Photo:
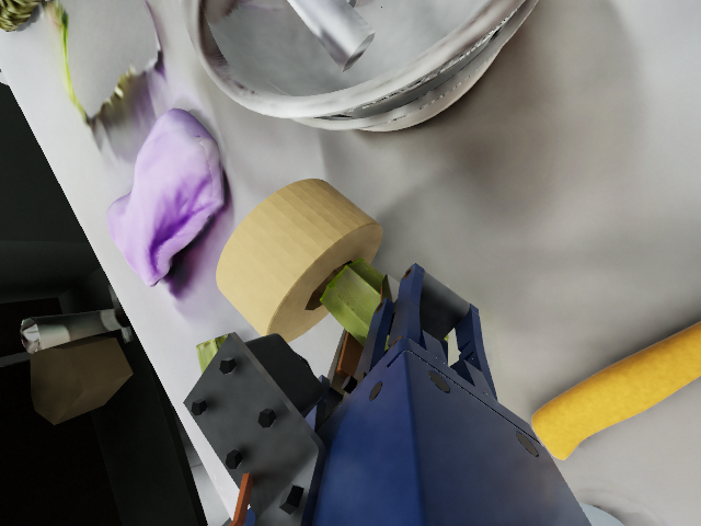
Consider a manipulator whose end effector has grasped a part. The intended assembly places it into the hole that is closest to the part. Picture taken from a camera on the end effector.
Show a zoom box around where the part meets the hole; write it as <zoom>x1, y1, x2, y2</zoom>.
<zoom>270, 210, 410, 350</zoom>
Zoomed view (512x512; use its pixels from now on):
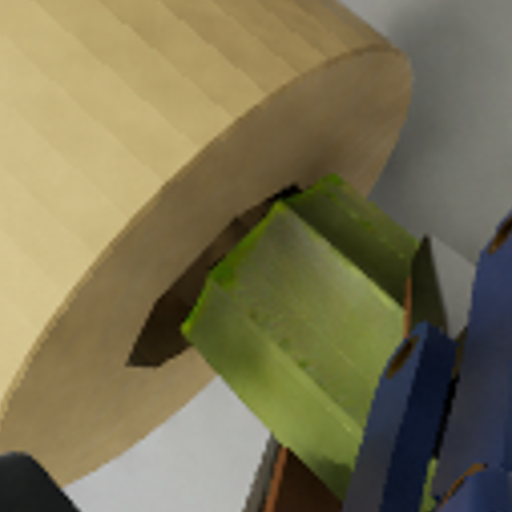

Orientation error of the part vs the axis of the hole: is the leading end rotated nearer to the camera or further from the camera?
further

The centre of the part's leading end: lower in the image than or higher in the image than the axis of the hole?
higher
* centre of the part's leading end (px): (263, 258)
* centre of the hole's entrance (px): (221, 282)
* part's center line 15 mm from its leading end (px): (323, 316)
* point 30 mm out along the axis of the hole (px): (350, 402)
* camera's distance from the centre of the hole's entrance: 19.6 cm
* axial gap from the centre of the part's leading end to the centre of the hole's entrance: 1.6 mm
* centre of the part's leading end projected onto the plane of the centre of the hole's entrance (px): (256, 252)
